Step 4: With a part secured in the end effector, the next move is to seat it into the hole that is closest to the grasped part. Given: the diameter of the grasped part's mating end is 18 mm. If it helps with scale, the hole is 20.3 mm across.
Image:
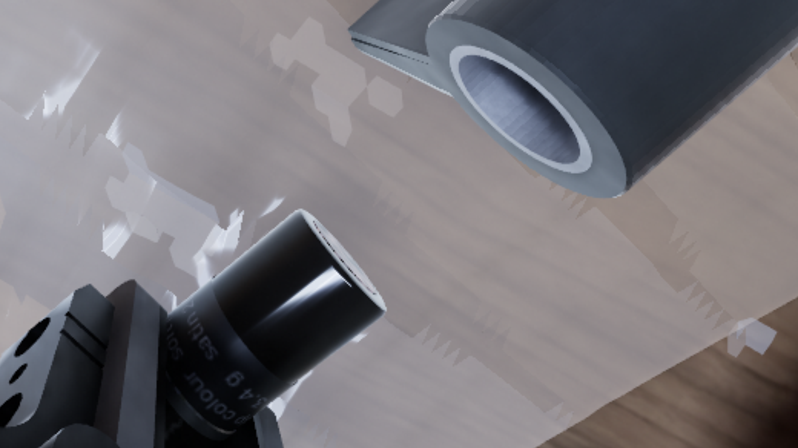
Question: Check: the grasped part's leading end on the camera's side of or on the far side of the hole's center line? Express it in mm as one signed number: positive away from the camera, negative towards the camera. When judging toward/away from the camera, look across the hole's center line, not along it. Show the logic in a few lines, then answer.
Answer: Leading end at (345, 256), hole at (515, 109)
Gap along the axis ≈ 31.0 mm
Pushed straight in, it lands at (521, 101)
Its miss has a component of 10.3 px towards the camera
Scale that way ≈ 2.74 px/mm
Offset = 10.3 / 2.74 = 3.8 mm
Answer: -3.8

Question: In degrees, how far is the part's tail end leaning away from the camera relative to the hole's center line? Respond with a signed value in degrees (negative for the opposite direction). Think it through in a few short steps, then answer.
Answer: If it were straight, the part would be seen about 88° from end-on
It's seen about 95° from end-on
Its tail end leans 95 - 88 = 7° away from the camera, so its leading end points towards the camera
Answer: 7

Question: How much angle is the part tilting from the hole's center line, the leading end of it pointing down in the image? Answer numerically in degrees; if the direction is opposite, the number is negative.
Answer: 3

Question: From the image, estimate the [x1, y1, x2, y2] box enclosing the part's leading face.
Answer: [301, 205, 390, 310]

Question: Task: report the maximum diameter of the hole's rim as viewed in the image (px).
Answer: 154 px

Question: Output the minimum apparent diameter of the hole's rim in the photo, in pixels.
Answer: 54 px

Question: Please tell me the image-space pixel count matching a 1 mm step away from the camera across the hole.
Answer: 2.6

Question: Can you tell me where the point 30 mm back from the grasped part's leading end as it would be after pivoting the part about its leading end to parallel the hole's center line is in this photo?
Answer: (183, 398)

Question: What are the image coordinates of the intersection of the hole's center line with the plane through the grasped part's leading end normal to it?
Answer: (346, 258)
